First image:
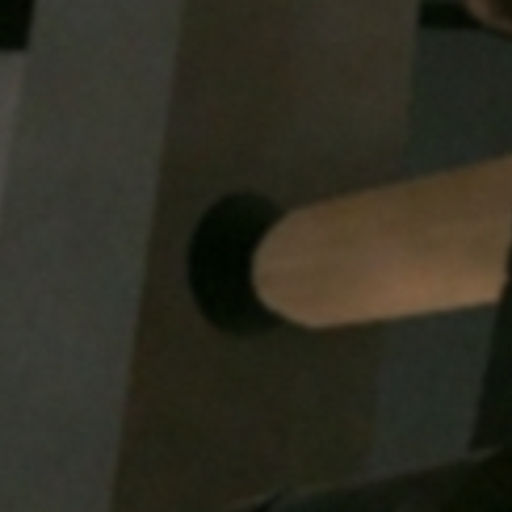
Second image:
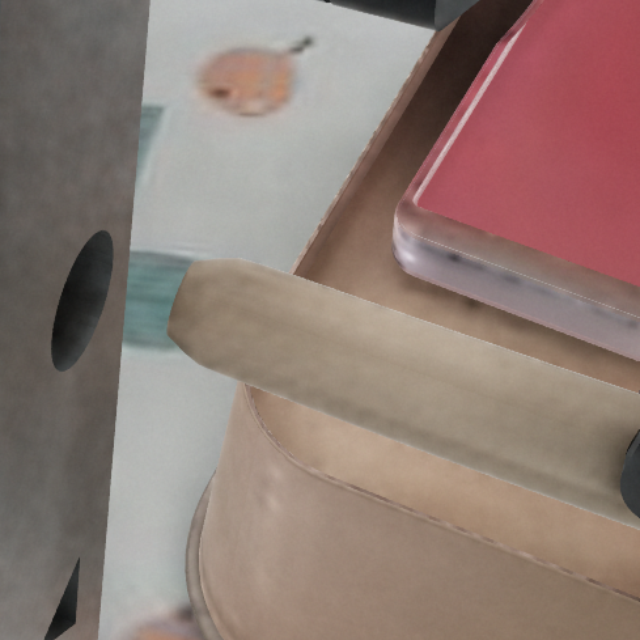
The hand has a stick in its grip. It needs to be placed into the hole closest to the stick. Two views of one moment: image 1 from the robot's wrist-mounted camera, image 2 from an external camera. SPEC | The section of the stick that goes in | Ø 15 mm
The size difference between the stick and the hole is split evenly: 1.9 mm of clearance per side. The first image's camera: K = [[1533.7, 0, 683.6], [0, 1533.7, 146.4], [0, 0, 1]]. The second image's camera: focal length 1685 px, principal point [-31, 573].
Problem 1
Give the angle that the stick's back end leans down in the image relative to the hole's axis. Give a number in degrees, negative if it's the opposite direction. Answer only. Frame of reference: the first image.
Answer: -5

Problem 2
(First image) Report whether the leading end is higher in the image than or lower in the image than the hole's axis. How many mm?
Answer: lower, 1.2 mm

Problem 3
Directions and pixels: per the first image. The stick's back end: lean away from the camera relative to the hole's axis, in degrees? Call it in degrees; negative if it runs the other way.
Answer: -1

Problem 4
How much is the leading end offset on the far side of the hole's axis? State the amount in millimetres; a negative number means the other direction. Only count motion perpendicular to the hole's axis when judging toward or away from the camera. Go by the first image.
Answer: -4.3

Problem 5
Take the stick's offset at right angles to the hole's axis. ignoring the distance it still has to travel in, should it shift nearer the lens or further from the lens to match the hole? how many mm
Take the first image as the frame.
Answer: further from the lens, 4.3 mm
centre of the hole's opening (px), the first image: [249, 265]
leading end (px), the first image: [285, 272]
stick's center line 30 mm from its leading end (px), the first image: [461, 238]
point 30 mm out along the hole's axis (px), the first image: [416, 253]
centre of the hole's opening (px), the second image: [83, 301]
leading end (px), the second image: [182, 298]
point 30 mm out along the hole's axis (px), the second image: [303, 372]
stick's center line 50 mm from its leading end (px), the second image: [567, 434]
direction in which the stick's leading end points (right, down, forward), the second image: [-0.90, -0.37, 0.23]
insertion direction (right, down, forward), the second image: [-0.89, -0.34, 0.31]
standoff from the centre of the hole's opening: 12.0 mm
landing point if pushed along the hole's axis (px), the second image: [96, 271]
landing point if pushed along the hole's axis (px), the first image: [222, 277]
